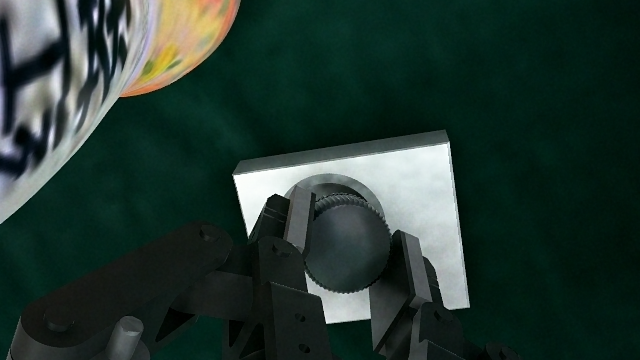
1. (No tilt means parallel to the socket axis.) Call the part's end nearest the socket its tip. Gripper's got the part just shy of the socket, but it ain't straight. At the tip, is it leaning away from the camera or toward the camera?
Away

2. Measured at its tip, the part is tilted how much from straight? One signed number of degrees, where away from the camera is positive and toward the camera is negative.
+17°

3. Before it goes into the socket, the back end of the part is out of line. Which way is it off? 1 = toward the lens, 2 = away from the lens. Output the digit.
1

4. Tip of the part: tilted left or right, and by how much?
Left by 10°

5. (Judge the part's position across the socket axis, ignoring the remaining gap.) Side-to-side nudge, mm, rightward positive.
-3.3 mm
